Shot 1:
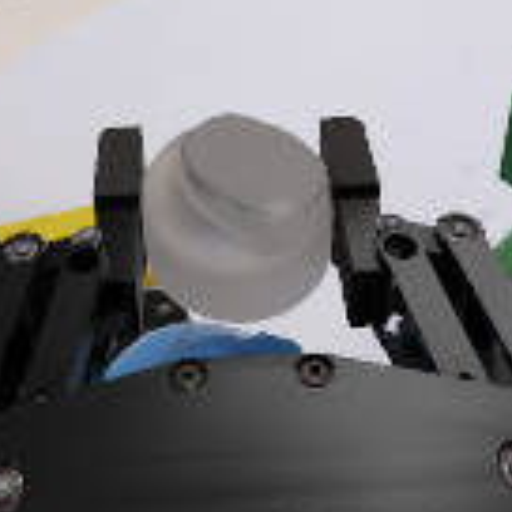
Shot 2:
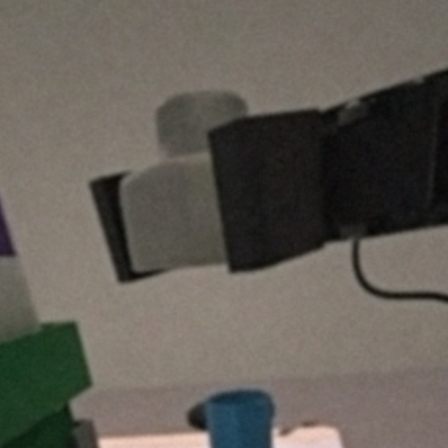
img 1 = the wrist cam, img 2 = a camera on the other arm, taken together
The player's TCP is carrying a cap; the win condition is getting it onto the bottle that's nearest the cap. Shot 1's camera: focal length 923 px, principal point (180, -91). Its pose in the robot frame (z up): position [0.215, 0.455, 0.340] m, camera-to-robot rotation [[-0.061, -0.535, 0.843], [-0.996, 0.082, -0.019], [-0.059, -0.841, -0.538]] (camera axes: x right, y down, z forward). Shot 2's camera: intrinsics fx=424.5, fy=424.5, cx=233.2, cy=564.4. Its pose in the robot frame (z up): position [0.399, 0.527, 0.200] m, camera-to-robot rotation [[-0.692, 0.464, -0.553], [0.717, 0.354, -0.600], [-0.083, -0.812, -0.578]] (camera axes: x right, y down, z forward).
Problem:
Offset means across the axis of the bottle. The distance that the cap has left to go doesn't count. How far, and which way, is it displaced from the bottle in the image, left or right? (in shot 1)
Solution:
5 mm left
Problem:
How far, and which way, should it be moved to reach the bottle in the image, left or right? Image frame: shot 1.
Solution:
5 mm right
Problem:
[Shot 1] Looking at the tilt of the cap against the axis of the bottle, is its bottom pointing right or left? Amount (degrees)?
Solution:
0 degrees
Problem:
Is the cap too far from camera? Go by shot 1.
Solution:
Yes
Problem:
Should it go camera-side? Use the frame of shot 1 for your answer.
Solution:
Yes.
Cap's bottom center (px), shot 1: (238, 239)
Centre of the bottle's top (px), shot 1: (267, 375)
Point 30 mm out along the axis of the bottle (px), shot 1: (266, 276)
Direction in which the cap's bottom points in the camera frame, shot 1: [0.06, 0.84, 0.55]
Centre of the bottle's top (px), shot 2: (237, 397)
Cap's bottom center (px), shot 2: (212, 264)
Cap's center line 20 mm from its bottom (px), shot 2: (201, 133)
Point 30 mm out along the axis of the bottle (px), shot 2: (227, 261)
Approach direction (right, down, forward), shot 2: [0.08, 0.81, 0.58]
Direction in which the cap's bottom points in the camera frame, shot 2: [0.08, 0.82, 0.57]
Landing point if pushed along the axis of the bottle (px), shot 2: (226, 407)
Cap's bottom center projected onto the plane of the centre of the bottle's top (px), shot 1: (241, 336)
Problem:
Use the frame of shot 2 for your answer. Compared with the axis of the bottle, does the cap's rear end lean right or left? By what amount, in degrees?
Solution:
0 degrees
